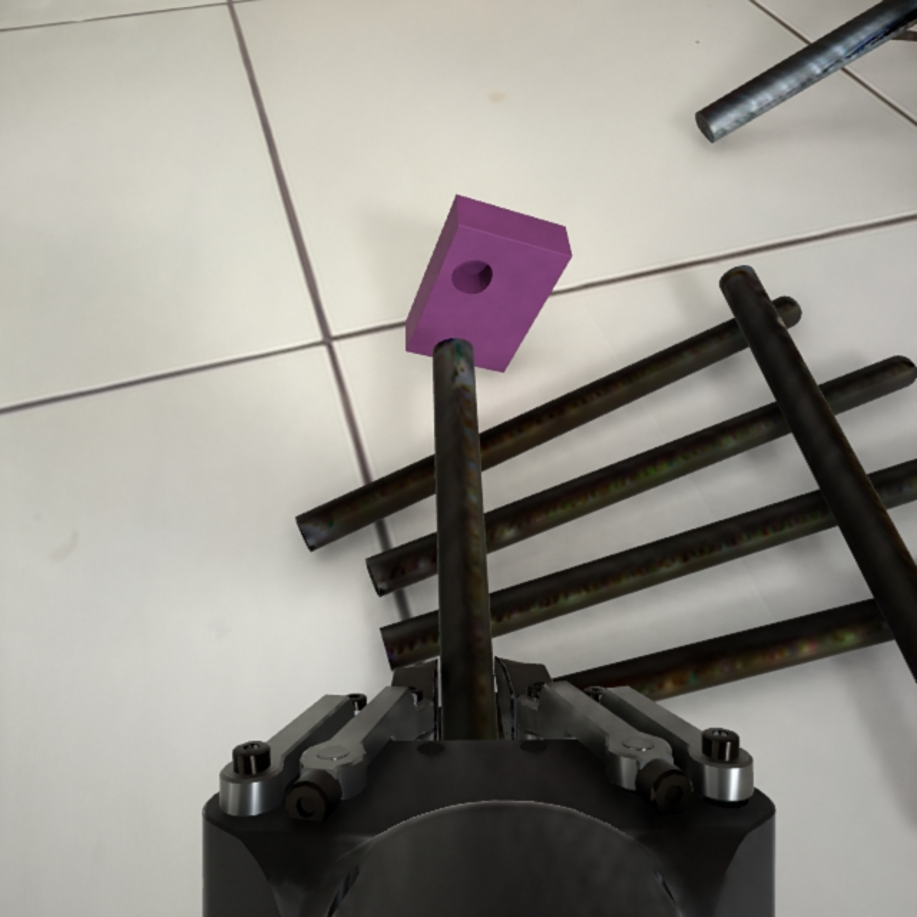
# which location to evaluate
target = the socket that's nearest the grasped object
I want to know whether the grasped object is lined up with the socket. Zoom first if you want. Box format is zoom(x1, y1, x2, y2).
zoom(320, 190, 620, 490)
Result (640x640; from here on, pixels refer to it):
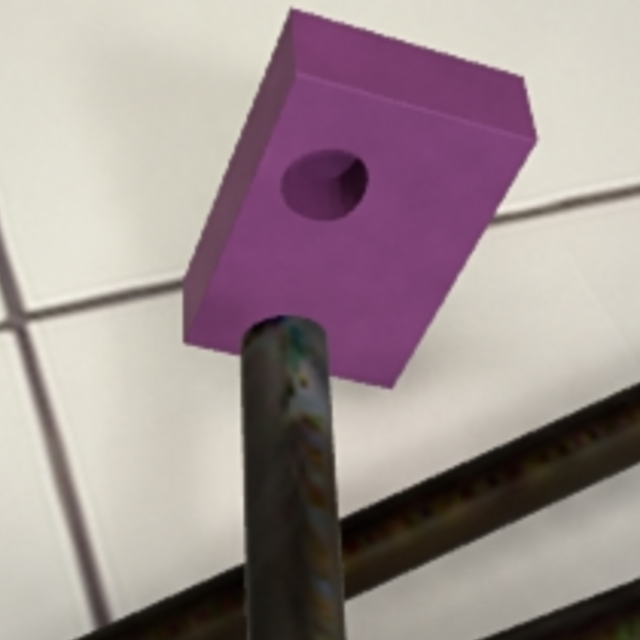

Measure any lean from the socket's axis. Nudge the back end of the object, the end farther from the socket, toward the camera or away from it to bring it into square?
Toward the camera

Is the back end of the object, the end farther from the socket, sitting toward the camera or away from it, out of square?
Away from it

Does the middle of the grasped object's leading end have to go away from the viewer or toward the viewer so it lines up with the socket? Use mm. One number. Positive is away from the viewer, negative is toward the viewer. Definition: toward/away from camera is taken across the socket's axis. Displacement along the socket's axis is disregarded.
-10

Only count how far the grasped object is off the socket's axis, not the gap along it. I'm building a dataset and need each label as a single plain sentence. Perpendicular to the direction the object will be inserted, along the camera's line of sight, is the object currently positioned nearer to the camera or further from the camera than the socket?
It is positioned further from the camera.

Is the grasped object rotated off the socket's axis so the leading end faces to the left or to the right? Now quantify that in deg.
0.8° right
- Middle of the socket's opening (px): (326, 185)
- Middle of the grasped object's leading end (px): (285, 345)
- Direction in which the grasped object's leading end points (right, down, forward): [-0.04, -0.84, 0.55]
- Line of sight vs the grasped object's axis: 48.3°
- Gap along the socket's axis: 35 mm
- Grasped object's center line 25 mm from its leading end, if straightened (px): (291, 439)
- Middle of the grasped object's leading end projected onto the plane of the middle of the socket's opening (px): (278, 227)
